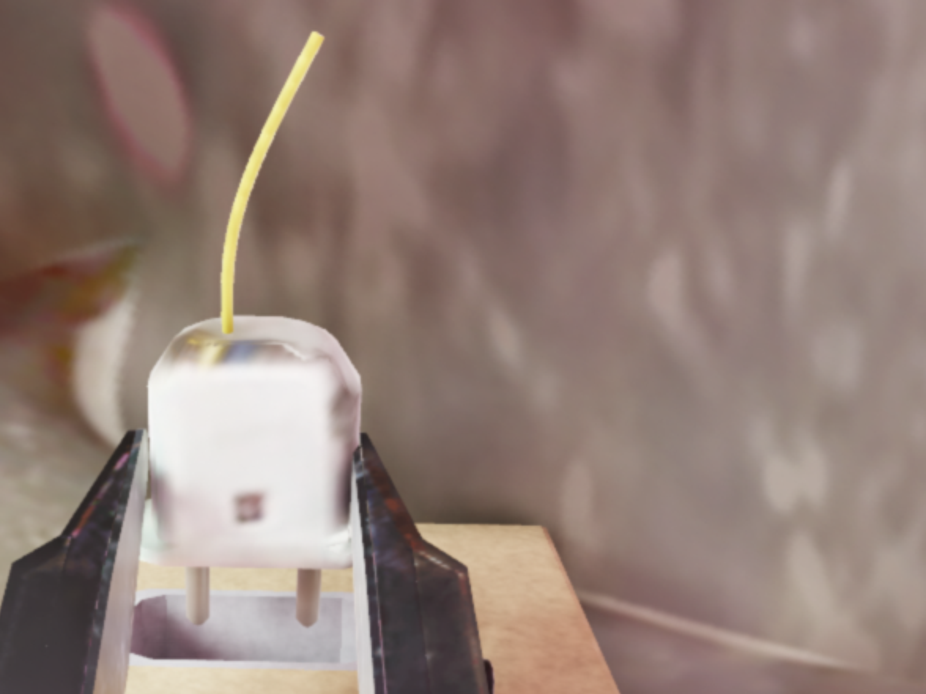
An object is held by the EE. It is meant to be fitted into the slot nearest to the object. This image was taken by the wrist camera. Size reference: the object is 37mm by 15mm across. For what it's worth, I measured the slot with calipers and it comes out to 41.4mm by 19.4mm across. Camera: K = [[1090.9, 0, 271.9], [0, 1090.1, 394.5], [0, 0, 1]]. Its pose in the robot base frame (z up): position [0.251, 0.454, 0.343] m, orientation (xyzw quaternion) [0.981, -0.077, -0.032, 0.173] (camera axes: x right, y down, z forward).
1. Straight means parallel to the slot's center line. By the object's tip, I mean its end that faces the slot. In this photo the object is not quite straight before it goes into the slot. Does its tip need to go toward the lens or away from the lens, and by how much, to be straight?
Toward the lens, 9°
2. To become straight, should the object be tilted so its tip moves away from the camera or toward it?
It should be tilted so its tip moves toward the camera.
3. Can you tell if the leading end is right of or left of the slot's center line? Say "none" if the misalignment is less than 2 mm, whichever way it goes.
none
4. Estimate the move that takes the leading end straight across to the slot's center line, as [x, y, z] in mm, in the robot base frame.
[-0.3, 0.1, -0.5]
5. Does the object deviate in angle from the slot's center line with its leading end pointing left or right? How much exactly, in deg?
0 degrees
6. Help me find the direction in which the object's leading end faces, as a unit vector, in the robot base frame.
[-0.18, -0.97, -0.16]
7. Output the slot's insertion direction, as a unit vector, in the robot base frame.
[-0.17, -0.99, 0.00]
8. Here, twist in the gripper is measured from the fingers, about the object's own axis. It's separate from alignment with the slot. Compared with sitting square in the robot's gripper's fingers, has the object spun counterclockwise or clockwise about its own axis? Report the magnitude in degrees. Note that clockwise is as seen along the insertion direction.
0 degrees
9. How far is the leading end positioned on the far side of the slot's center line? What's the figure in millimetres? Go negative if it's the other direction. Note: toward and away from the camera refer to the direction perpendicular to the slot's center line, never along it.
-0.5
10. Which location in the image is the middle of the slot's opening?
(251, 627)
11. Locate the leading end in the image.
(252, 622)
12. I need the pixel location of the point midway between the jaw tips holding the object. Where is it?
(248, 440)
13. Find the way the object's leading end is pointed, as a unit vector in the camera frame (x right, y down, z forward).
[-0.02, 0.87, 0.49]
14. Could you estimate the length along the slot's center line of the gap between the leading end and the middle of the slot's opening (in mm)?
1.2
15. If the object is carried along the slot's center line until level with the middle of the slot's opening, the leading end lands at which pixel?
(252, 628)
